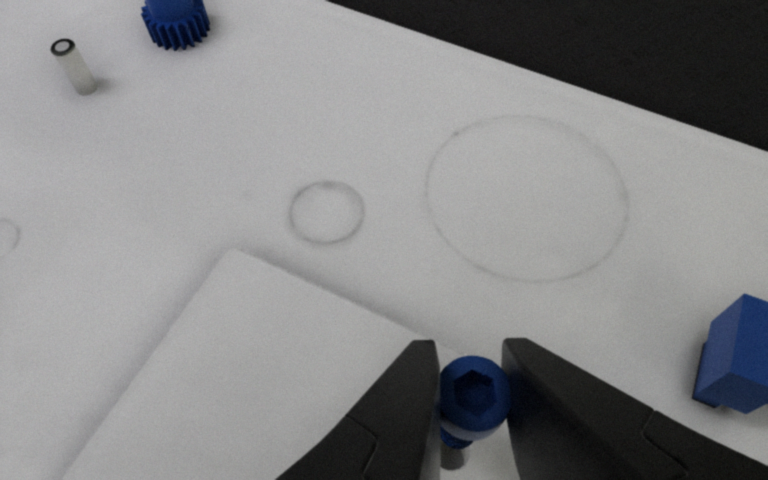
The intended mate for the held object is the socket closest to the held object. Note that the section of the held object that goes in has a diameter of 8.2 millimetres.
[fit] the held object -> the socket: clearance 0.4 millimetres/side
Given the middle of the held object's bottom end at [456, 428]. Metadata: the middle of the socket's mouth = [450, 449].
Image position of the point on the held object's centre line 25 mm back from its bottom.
[472, 396]
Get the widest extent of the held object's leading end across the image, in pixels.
42 px
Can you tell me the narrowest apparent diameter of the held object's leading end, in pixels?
39 px
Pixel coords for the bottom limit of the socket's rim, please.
[451, 469]
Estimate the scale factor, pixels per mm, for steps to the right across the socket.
4.4
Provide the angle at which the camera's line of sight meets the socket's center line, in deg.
12 degrees
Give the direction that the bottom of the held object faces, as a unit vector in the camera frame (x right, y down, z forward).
[0.00, 0.48, 0.87]
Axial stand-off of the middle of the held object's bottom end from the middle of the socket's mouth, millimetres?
Hard to tell from nearly end-on: probably 12 to 28 mm. A side view would settle it.
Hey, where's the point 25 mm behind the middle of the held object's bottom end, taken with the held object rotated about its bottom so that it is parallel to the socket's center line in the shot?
[470, 393]
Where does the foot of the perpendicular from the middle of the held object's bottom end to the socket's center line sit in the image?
[457, 431]
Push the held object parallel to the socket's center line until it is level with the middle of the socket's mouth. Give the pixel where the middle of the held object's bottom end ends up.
[450, 445]
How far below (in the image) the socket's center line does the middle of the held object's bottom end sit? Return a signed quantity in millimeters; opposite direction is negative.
-1
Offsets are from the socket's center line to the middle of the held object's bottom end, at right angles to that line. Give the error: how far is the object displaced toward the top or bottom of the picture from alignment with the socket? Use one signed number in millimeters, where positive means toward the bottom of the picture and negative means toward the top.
-1 mm
